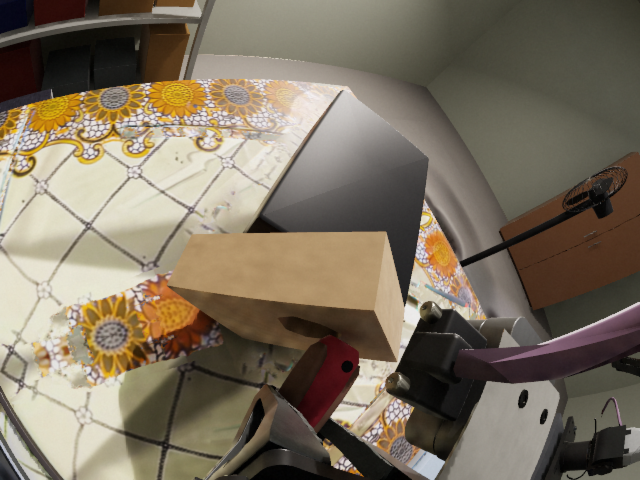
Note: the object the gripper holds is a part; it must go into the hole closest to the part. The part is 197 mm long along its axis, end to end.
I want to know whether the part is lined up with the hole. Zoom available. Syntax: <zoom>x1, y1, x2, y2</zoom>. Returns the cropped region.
<zoom>270, 270, 480, 480</zoom>
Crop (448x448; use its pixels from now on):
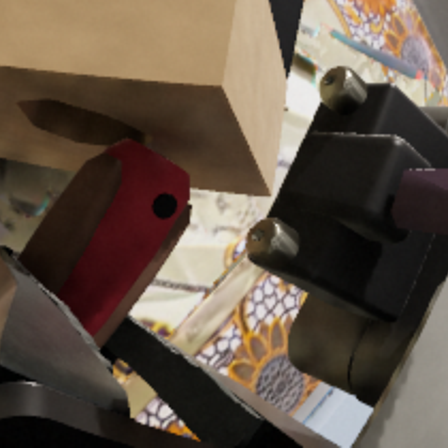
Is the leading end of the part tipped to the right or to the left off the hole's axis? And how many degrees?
right, 19°
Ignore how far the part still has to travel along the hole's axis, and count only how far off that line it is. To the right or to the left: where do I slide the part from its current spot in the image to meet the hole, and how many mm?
To the left, 20 mm
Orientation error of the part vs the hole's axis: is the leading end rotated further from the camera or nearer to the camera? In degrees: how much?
nearer, 10°
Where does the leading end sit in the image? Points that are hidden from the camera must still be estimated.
(160, 154)
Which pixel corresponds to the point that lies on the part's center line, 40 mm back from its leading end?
(69, 291)
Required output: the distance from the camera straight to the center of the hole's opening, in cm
16.2 cm
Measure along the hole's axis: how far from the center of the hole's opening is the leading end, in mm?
4 mm
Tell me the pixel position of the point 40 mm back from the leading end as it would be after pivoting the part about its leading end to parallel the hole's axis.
(122, 315)
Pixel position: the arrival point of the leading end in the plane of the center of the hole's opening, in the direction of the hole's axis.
(163, 139)
